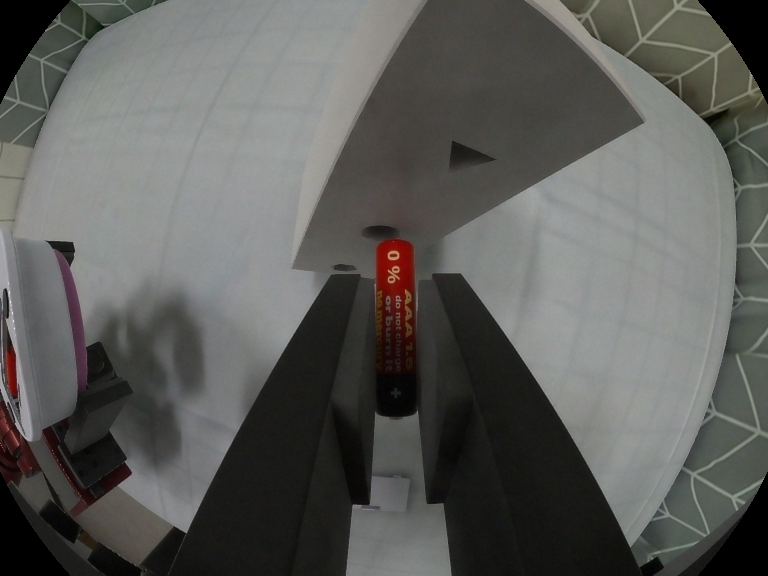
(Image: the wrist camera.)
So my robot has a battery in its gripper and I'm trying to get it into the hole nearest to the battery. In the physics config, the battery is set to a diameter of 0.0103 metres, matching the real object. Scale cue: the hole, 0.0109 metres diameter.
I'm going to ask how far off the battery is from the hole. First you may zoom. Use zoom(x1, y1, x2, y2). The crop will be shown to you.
zoom(280, 190, 480, 390)
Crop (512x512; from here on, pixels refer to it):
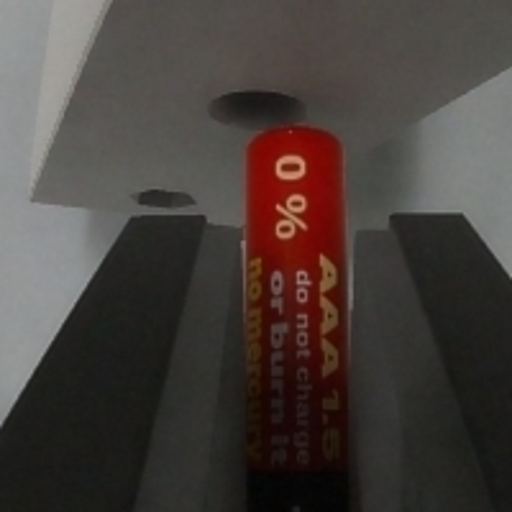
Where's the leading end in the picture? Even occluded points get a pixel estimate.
[294, 141]
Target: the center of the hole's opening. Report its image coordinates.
[257, 111]
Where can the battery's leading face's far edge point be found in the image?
[293, 161]
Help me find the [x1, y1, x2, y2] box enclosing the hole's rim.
[206, 90, 308, 130]
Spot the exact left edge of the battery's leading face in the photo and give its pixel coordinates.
[245, 141]
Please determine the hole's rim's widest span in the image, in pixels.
102 px
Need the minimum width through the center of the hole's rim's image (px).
39 px
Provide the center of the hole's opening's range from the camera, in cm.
8.0 cm
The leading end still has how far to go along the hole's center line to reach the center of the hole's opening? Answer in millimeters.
3.3 mm
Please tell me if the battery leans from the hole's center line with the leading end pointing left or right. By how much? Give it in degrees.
left, 1 deg
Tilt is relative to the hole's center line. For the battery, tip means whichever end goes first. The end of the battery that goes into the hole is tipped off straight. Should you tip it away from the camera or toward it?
toward
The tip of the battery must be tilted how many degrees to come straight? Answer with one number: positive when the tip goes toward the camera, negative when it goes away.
+4°
